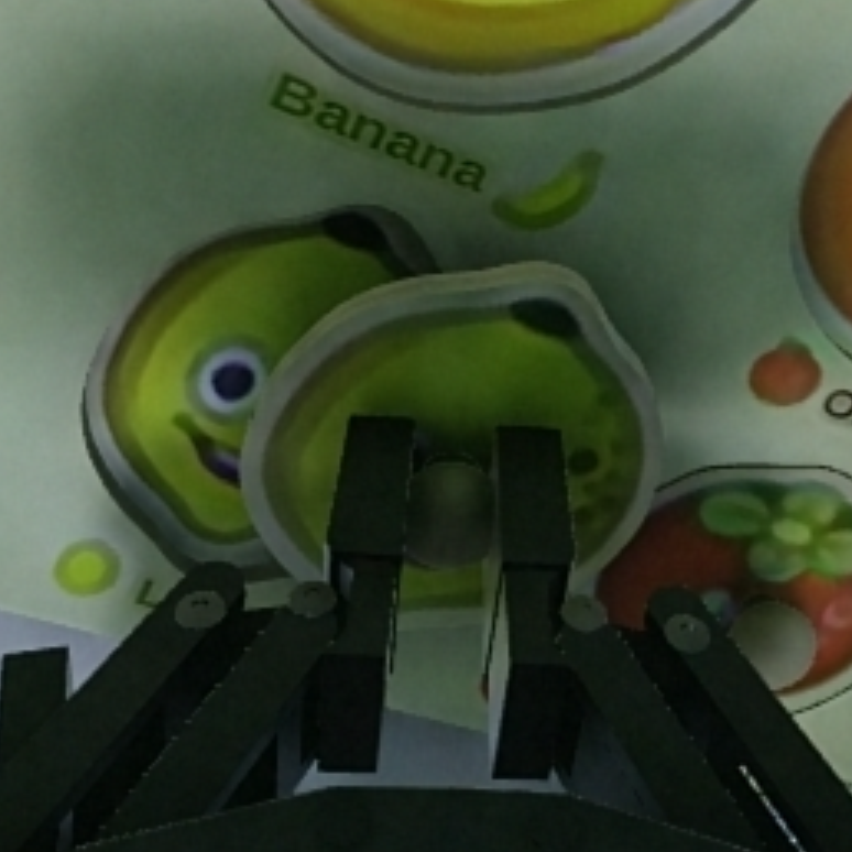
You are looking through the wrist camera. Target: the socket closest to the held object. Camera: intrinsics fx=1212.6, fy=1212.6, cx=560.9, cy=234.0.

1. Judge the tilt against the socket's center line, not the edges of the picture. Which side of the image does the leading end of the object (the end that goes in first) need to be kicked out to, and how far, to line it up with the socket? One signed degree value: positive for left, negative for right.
6°
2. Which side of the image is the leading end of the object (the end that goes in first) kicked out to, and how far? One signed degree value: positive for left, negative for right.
-6°
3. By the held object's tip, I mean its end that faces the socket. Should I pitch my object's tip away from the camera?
Yes.
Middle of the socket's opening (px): (295, 410)
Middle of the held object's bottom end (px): (454, 452)
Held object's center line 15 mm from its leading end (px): (451, 542)
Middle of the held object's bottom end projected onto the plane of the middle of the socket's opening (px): (446, 401)
